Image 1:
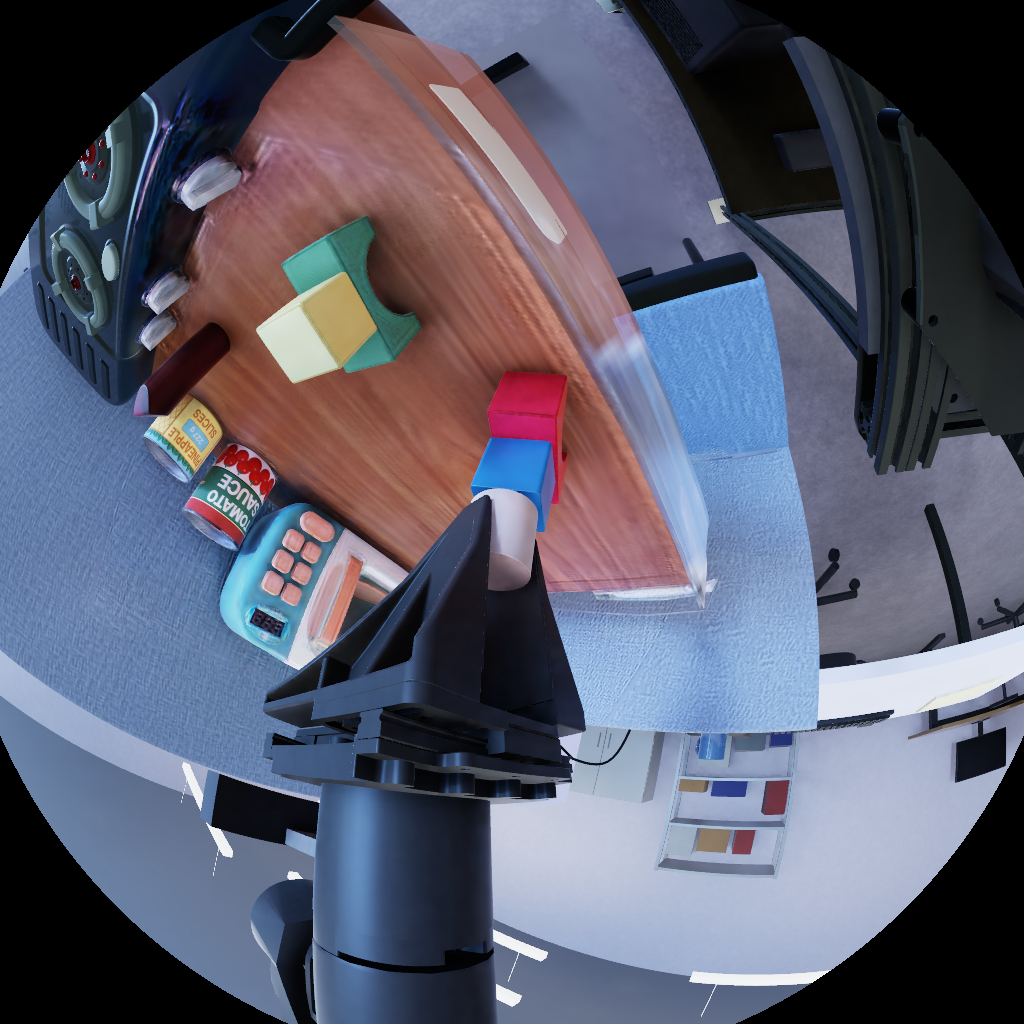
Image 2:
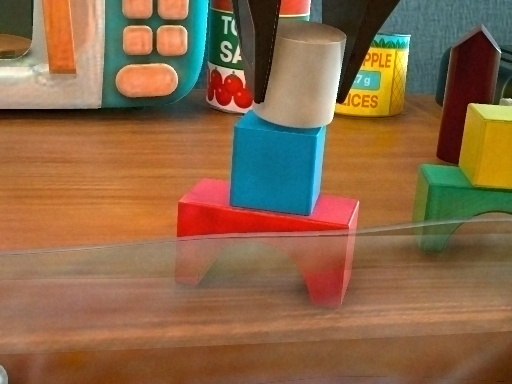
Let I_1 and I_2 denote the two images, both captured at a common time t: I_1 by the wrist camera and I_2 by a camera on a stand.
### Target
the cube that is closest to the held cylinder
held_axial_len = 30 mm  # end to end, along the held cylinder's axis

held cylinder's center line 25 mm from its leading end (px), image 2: [302, 44]
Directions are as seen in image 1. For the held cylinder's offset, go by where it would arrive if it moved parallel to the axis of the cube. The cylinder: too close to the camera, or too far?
Too close
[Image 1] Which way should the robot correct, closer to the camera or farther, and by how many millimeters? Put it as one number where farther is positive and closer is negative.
+2.9 mm
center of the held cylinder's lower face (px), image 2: [292, 113]
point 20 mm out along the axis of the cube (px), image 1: [496, 550]
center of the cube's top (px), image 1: [509, 510]
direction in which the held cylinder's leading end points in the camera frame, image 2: [-0.12, 0.90, 0.43]
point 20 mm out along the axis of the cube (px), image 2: [286, 64]
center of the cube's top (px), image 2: [281, 121]
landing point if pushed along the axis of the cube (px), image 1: [505, 505]
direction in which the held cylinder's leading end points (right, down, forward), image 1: [0.14, -0.77, 0.63]
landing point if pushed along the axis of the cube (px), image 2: [291, 121]
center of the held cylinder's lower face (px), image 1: [504, 511]
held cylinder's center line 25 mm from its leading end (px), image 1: [494, 562]
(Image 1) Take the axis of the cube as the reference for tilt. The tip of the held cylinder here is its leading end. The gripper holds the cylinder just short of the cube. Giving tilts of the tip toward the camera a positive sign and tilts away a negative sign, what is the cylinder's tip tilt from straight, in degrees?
-6°
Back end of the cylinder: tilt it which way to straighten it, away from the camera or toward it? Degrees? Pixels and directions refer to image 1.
Away from the camera, 6°
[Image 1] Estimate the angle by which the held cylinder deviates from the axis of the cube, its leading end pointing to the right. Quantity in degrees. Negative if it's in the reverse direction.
-5
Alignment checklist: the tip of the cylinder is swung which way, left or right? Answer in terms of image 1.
left
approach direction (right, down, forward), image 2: [-0.07, 0.95, 0.31]
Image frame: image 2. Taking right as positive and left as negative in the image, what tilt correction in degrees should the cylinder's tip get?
3°
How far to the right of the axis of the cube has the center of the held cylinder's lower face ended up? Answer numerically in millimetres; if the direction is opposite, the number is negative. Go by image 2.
3.4
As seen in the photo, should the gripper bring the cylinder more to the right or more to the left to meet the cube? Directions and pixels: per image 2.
It should bring it more to the left.
